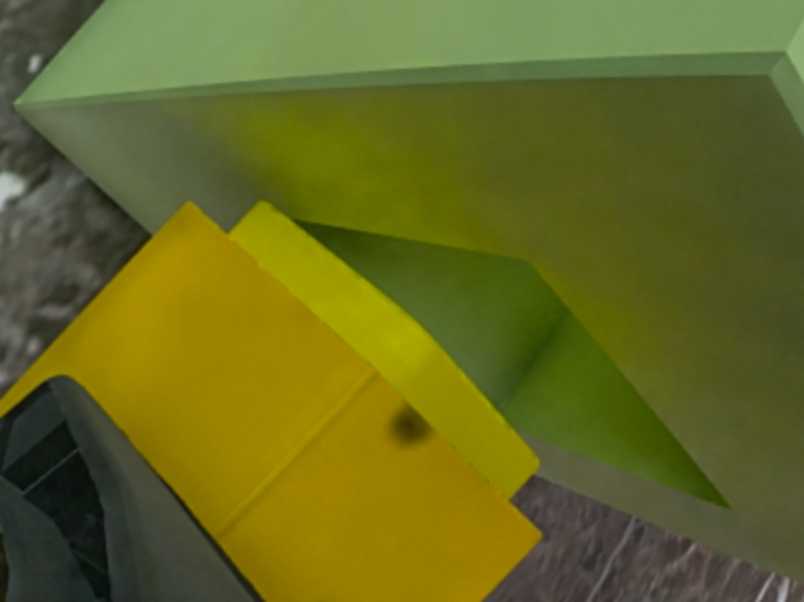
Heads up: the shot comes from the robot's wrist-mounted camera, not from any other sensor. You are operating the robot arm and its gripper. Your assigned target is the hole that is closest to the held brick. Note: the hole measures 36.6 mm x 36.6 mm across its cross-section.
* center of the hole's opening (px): (505, 360)
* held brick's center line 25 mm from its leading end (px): (210, 530)
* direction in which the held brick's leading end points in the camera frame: [0.69, -0.72, 0.04]
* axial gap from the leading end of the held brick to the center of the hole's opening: 4.3 mm
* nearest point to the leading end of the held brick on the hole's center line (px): (479, 397)
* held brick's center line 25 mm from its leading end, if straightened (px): (233, 557)
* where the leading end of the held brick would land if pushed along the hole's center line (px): (429, 293)

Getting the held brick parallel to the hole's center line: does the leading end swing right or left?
left

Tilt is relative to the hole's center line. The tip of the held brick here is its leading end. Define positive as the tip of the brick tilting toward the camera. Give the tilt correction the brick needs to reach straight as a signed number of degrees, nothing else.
-9

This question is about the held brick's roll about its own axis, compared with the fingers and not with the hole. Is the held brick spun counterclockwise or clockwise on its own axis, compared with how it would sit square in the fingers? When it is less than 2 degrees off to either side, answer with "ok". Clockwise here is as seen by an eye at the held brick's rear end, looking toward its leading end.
clockwise

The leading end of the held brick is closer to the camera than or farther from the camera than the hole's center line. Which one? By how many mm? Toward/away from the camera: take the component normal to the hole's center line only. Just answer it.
closer, 3.7 mm

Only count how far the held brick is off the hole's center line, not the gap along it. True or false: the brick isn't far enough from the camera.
True

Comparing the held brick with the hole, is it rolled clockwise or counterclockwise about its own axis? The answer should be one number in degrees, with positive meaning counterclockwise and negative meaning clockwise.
-14

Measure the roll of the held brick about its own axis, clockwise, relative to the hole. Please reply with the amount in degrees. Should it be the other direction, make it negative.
14
